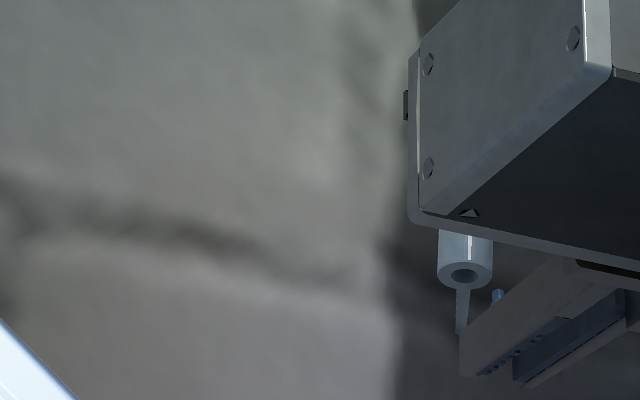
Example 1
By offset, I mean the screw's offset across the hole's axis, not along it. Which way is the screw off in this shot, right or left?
It's off to the right.
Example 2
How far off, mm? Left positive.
-9.2 mm
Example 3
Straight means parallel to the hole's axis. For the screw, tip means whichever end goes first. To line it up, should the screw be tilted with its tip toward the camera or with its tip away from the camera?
Tilt it 9° with its tip toward the camera.
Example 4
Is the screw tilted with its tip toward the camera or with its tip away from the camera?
It's tilted 9° with its tip away from the camera.
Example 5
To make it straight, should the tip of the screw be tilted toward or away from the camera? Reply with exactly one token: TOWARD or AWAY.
TOWARD
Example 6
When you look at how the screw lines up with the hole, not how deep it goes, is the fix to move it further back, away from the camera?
No
